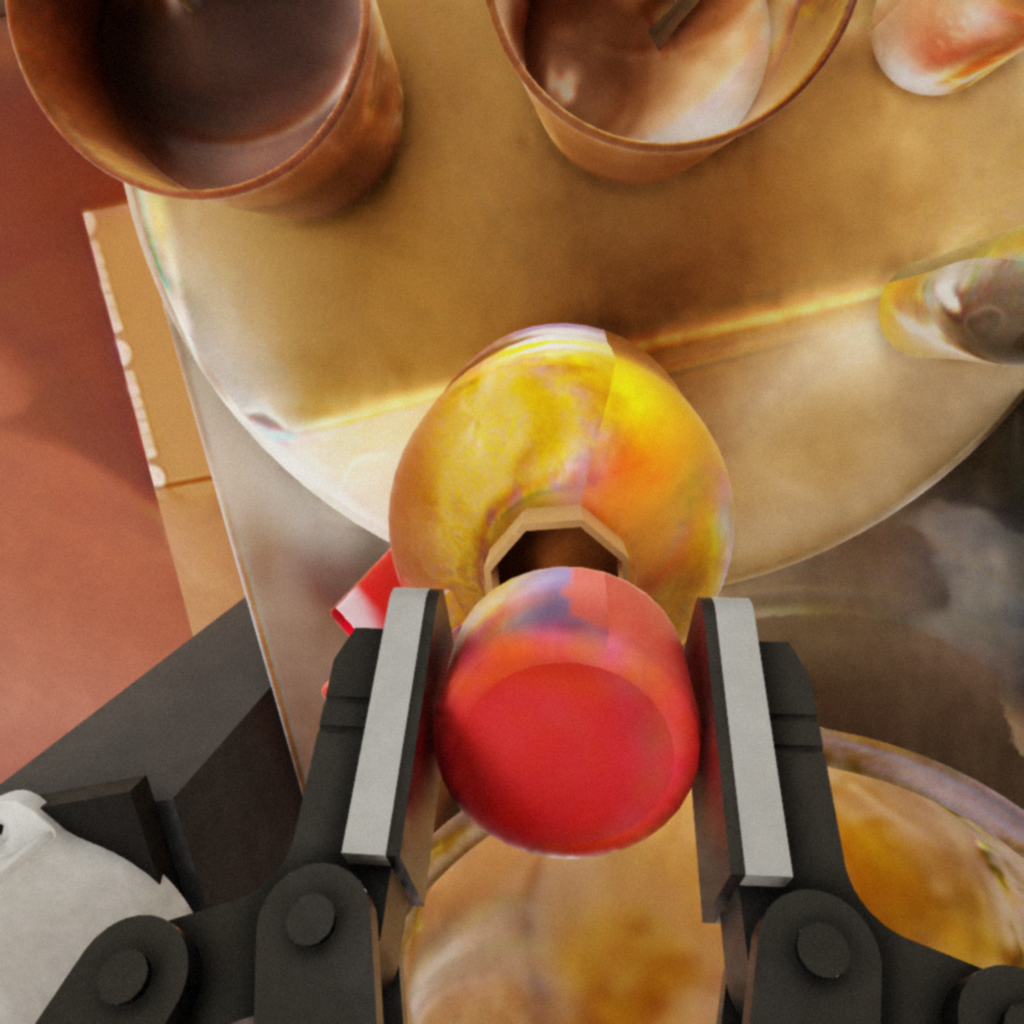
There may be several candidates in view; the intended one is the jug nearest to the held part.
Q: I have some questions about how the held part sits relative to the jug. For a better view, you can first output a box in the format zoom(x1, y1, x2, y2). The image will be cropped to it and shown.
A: zoom(330, 410, 780, 860)
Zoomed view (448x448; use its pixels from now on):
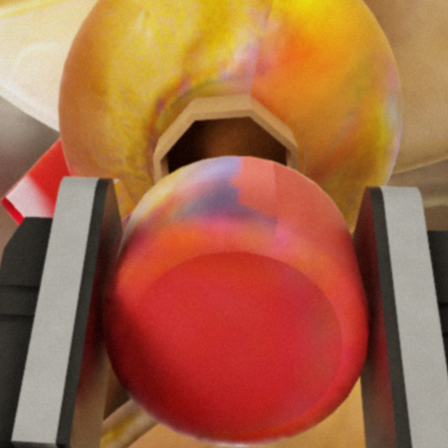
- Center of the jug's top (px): (227, 182)
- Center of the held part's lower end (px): (236, 259)
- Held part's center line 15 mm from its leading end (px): (235, 314)
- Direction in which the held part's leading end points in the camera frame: [0.07, -0.33, 0.94]
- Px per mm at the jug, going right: 5.1
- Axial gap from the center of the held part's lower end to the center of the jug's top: 34 mm
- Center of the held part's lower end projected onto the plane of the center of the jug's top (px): (235, 194)
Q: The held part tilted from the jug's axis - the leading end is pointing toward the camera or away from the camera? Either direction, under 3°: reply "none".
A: Toward
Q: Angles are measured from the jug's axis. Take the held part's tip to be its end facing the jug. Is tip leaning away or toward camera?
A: toward
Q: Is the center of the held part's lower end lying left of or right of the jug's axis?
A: Right
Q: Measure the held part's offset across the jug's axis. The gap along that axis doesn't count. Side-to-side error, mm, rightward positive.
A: 1 mm
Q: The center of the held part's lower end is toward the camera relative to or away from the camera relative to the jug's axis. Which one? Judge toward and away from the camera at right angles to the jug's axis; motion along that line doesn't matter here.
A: Away
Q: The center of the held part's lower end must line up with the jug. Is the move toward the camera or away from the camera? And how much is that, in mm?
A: 2 mm toward
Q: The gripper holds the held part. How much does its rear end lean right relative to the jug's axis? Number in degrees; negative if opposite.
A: -0.9
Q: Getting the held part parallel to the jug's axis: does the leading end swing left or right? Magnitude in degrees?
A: 0.9° left
